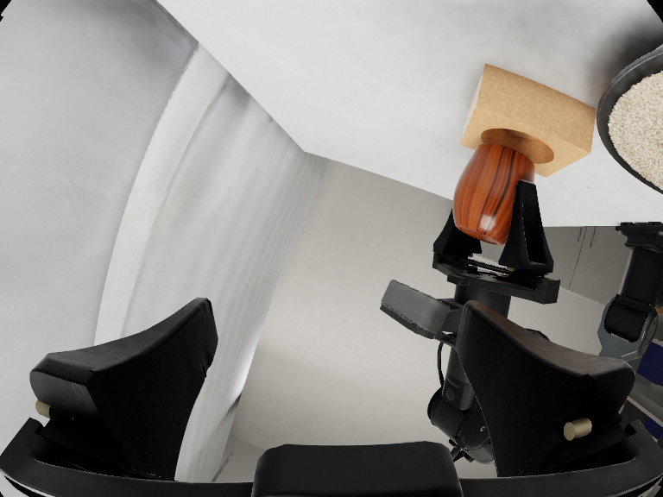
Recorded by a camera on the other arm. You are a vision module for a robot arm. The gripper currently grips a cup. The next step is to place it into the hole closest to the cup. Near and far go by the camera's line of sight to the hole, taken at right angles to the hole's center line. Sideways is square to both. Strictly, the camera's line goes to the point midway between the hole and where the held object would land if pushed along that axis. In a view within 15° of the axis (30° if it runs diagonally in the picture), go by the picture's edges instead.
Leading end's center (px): (505, 159)
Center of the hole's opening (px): (517, 147)
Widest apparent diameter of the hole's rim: 77 px
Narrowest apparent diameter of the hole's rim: 28 px
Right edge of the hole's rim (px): (553, 159)
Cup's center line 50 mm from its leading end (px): (490, 205)
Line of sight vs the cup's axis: 68 degrees
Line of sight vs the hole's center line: 68 degrees
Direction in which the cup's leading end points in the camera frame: [0.39, -0.92, -0.06]
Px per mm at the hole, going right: 1.0
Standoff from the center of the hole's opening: 10.7 mm
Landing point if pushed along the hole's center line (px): (508, 149)
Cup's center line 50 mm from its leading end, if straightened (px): (492, 206)
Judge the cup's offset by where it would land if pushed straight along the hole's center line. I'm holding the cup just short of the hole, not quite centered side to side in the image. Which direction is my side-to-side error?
Leftward.
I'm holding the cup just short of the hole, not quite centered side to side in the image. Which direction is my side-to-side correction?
Rightward.
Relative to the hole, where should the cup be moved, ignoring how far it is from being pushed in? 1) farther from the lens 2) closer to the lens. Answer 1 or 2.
2
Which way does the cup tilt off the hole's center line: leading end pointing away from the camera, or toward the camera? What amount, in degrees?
Away, 4 degrees
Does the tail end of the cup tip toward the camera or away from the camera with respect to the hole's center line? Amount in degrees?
Toward, 4 degrees
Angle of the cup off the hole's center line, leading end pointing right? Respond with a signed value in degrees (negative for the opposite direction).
3
